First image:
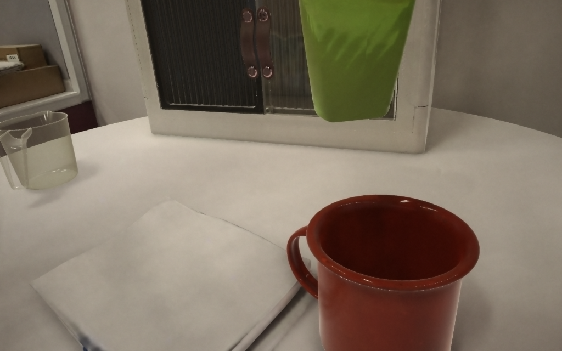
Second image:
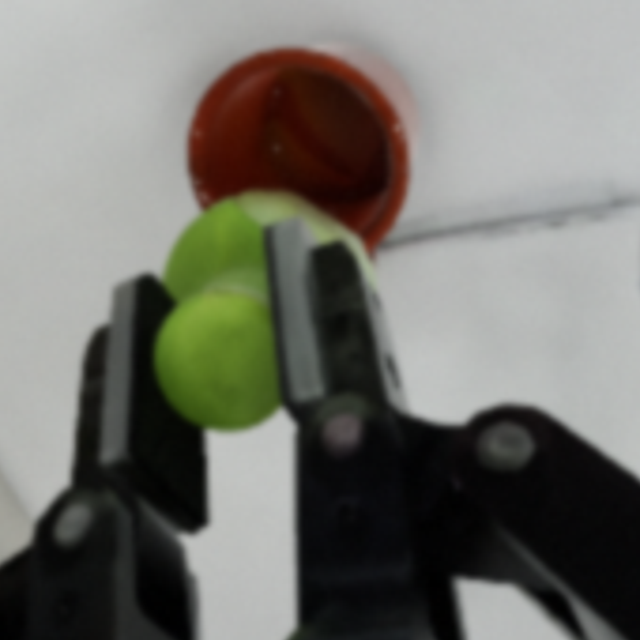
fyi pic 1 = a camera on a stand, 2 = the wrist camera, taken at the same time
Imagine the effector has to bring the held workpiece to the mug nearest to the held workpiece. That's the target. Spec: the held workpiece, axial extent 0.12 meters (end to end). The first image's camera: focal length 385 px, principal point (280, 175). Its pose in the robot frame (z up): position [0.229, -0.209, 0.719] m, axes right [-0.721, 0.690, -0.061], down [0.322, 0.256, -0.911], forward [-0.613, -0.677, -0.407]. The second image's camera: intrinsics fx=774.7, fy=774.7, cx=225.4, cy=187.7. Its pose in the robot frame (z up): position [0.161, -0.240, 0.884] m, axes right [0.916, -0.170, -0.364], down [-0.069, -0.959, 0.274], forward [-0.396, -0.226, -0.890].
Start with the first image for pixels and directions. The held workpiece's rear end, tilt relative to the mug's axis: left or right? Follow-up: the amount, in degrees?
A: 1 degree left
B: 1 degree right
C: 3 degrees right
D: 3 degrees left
C
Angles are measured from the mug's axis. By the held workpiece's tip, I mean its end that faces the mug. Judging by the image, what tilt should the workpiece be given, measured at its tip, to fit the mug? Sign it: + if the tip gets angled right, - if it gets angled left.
3°
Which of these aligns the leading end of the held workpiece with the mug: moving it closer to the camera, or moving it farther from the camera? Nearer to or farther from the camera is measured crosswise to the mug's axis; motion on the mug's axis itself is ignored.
Farther
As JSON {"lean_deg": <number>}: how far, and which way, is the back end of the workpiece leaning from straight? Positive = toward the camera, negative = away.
{"lean_deg": 15}
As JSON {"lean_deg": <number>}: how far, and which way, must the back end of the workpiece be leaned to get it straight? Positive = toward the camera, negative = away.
{"lean_deg": -15}
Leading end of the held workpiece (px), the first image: (351, 107)
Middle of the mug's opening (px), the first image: (388, 230)
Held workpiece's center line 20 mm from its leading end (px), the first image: (353, 65)
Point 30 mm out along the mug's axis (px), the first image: (391, 181)
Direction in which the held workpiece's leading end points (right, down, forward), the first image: [0.07, 0.77, 0.64]
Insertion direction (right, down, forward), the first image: [0.06, 0.91, 0.41]
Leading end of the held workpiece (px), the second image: (305, 244)
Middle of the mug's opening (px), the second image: (291, 166)
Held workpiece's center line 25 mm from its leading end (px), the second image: (295, 258)
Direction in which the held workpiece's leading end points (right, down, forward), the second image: [0.21, -0.07, 0.98]
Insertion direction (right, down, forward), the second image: [0.36, -0.27, 0.89]
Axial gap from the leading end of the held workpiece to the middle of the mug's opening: 74.3 mm
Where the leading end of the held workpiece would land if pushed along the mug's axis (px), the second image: (358, 179)
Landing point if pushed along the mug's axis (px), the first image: (349, 245)
